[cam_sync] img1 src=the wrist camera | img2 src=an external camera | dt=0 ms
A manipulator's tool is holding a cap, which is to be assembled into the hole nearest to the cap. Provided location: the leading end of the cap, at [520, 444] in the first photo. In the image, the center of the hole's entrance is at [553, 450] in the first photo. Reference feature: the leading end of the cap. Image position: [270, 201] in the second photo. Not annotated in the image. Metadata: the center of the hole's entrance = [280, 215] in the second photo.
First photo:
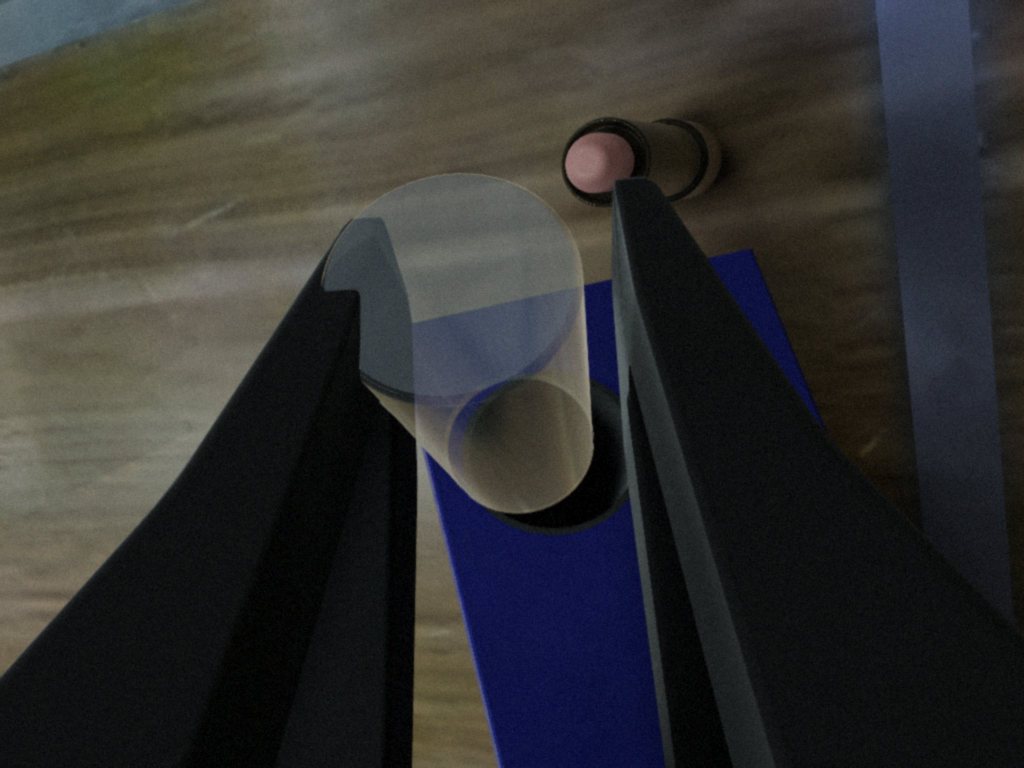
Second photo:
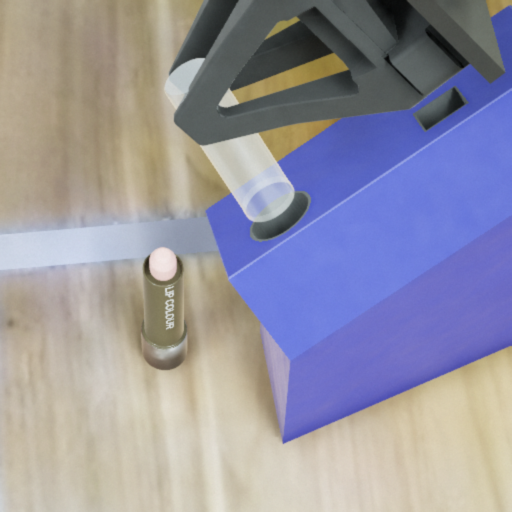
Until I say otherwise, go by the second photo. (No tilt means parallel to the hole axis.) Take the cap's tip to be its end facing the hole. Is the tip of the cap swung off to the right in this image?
No.
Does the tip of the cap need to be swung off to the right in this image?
Yes.
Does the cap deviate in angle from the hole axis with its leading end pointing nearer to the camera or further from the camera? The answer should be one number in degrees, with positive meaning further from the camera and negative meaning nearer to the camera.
+8
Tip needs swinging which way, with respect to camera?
Toward the camera.
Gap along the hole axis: 9.3 mm
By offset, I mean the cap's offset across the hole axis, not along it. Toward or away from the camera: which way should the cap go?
Away from the camera
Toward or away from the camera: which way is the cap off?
Toward the camera
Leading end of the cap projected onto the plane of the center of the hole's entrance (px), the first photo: [517, 463]
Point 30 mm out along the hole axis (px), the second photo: [233, 152]
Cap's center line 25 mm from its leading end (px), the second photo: [236, 150]
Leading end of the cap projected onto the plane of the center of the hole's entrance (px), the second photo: [284, 221]
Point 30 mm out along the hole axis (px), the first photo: [573, 376]
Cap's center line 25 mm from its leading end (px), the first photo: [502, 397]
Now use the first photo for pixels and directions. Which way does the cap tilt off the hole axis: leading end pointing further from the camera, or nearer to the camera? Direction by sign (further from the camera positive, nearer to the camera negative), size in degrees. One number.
+7
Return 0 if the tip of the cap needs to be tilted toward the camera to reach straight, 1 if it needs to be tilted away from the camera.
0
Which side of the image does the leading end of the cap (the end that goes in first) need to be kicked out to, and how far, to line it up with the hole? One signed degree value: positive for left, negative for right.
6°
